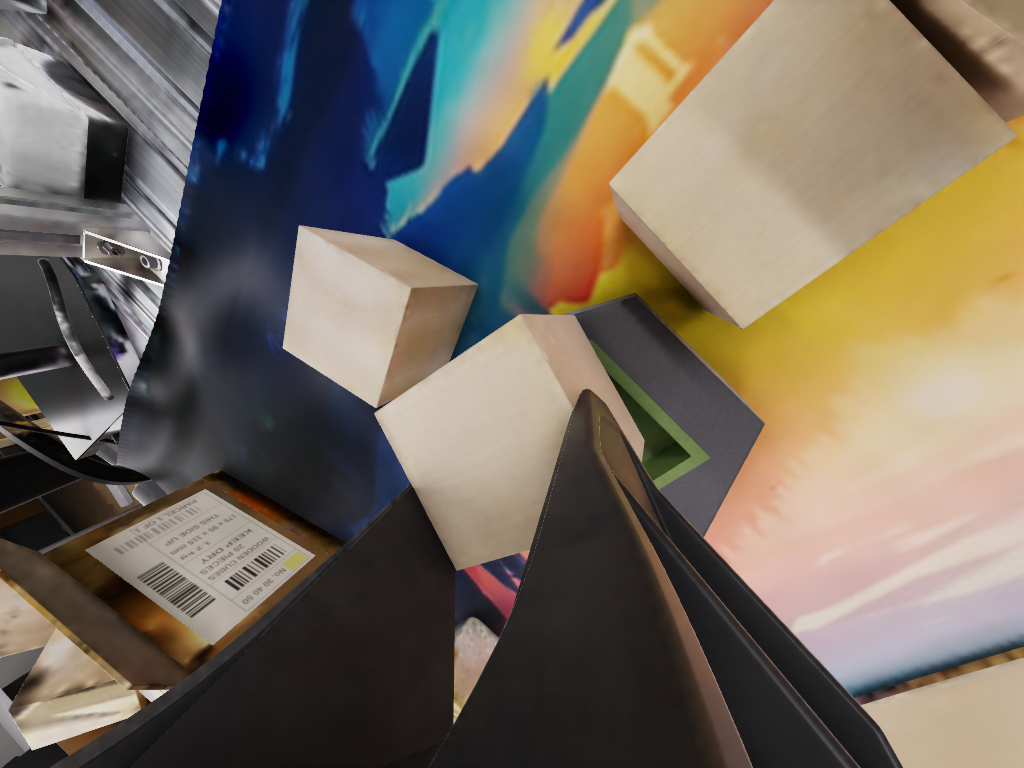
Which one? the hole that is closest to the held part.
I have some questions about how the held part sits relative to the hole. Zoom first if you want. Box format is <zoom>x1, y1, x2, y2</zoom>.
<zoom>400, 120, 910, 630</zoom>
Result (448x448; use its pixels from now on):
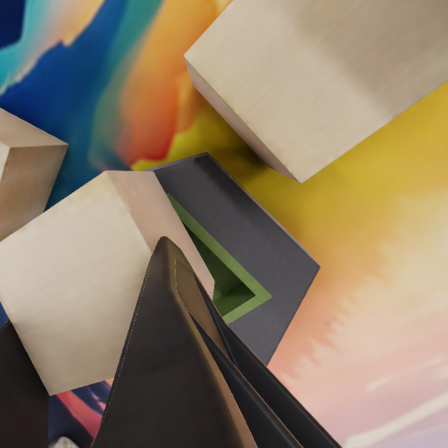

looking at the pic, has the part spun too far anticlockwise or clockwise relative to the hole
clockwise

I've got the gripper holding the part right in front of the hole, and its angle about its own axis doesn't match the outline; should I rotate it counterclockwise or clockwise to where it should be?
Rotate it 14.3° counterclockwise.

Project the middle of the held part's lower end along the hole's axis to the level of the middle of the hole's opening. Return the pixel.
(131, 250)

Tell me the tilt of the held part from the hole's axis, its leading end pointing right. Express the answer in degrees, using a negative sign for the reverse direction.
5.7

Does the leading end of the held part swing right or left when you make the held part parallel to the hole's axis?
Left

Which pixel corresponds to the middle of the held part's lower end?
(129, 253)

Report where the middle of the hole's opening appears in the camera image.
(163, 287)

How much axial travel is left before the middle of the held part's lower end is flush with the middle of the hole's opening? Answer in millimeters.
4.9 mm

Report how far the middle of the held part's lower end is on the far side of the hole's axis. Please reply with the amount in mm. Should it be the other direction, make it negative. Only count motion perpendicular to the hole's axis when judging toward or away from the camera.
-11.1

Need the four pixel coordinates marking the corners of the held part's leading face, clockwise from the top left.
(58, 230), (153, 171), (215, 281), (108, 323)

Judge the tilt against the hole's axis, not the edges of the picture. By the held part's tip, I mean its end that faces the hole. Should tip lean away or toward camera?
toward

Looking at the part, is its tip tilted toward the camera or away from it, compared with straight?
away
